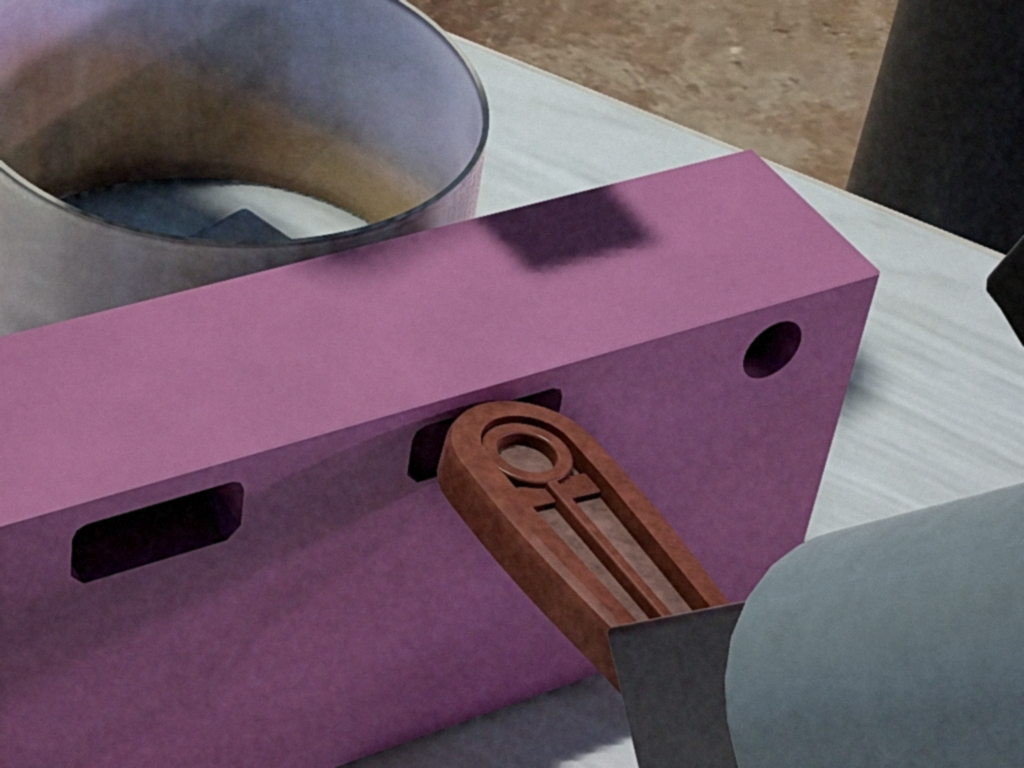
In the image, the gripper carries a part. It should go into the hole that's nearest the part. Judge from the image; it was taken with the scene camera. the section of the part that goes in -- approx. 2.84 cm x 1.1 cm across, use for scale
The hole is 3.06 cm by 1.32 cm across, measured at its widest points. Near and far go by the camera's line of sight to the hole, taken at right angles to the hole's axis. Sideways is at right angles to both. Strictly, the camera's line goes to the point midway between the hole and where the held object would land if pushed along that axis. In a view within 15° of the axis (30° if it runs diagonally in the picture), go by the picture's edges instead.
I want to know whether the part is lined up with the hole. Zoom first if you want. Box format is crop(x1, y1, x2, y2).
crop(320, 310, 680, 670)
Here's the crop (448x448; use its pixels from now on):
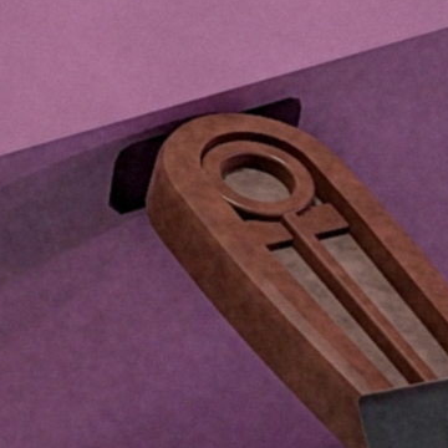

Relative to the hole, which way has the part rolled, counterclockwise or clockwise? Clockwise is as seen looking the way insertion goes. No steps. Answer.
Clockwise

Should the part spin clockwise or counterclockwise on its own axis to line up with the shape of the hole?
Counterclockwise

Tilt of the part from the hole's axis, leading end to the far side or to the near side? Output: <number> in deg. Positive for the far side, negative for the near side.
0.0

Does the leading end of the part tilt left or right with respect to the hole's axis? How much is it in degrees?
Left, 0.5°

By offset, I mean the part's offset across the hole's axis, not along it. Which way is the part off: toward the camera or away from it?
Toward the camera, 4 mm.

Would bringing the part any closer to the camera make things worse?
Yes

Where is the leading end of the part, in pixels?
[198, 138]

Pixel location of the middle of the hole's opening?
[205, 155]

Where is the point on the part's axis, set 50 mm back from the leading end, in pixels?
[397, 371]

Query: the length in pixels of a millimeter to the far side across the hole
4.3

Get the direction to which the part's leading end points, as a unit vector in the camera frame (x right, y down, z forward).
[-0.52, -0.59, 0.61]

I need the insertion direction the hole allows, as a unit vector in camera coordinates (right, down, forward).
[-0.52, -0.60, 0.61]

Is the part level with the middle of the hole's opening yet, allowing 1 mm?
Yes

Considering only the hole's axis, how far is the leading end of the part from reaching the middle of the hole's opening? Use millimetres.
0 mm

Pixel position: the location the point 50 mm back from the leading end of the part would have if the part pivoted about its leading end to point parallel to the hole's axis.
[394, 373]

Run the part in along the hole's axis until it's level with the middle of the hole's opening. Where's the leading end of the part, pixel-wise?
[197, 137]
